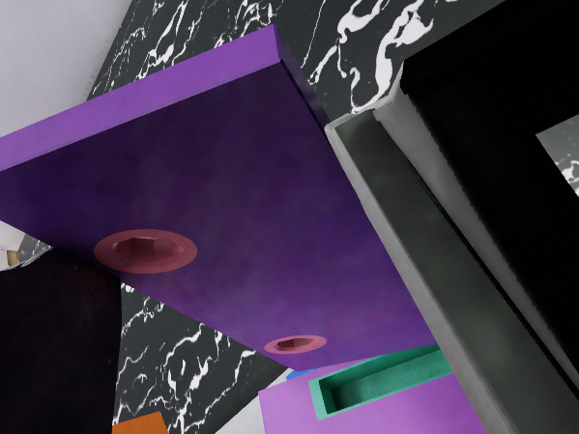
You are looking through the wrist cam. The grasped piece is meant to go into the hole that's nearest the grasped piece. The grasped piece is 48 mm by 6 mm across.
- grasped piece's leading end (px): (367, 347)
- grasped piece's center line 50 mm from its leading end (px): (314, 302)
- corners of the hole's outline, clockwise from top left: (318, 380), (459, 327), (476, 361), (327, 414)
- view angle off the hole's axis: 20 degrees
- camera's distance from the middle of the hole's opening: 20.0 cm
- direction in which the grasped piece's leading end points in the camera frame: [0.42, 0.51, 0.75]
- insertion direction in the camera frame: [0.44, 0.58, 0.69]
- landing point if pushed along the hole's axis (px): (390, 372)
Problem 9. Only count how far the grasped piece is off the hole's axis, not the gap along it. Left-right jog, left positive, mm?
-0.9 mm
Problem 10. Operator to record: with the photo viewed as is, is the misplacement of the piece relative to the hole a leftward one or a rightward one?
Leftward
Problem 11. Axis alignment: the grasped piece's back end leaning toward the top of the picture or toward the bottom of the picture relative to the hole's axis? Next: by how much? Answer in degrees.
down, 5 degrees
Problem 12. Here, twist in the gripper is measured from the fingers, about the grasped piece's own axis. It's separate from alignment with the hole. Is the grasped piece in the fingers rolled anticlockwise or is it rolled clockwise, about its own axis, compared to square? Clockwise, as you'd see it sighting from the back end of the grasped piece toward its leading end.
clockwise
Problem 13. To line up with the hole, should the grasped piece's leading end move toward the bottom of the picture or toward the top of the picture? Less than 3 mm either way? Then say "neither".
neither
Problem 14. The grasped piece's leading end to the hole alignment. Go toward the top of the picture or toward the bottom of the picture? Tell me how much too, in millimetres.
up, 0.1 mm
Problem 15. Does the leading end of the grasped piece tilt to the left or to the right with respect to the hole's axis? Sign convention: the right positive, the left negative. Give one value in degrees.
-1
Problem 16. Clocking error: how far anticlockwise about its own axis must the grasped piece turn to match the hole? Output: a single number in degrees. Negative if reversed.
8
